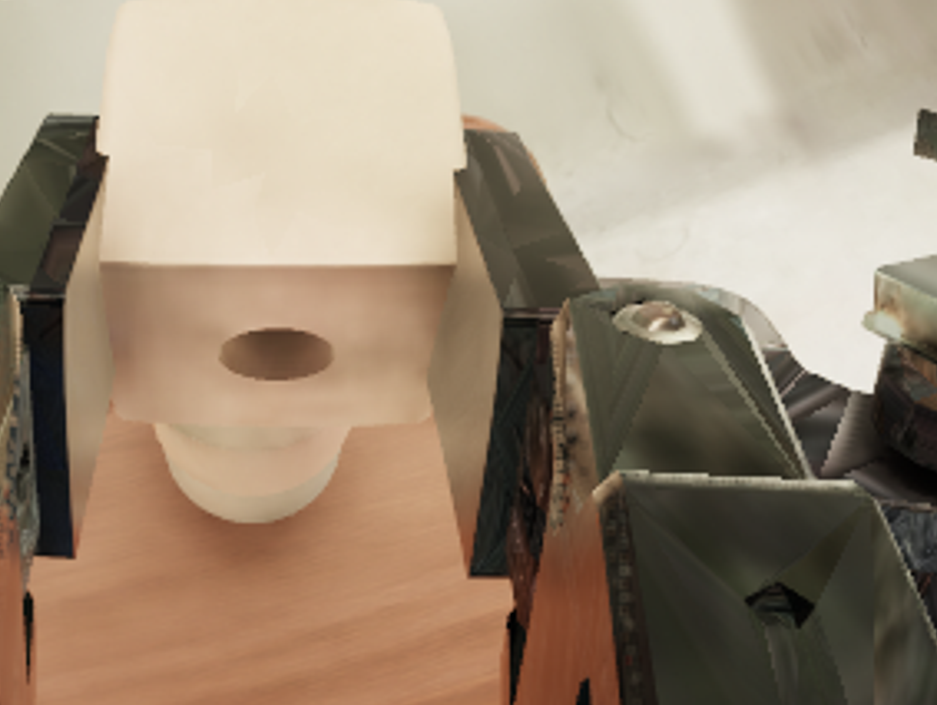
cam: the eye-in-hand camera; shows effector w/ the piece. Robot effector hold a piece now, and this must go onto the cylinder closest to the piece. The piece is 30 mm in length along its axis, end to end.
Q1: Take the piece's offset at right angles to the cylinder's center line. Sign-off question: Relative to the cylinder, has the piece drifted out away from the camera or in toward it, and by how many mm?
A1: In toward the camera, 5.1 mm
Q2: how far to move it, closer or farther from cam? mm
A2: farther, 5.1 mm
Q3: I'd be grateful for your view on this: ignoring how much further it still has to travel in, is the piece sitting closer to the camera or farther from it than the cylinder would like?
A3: closer
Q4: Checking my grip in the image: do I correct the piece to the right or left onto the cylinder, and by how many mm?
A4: Left, 2.8 mm
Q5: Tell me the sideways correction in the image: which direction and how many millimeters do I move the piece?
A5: Left, 2.8 mm
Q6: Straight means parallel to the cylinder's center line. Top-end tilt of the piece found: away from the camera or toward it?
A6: The top end is tilted 9.2° away from the camera.
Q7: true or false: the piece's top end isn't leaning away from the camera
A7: false
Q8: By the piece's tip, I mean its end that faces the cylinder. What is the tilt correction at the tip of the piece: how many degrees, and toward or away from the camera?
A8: 9.2° away from the camera
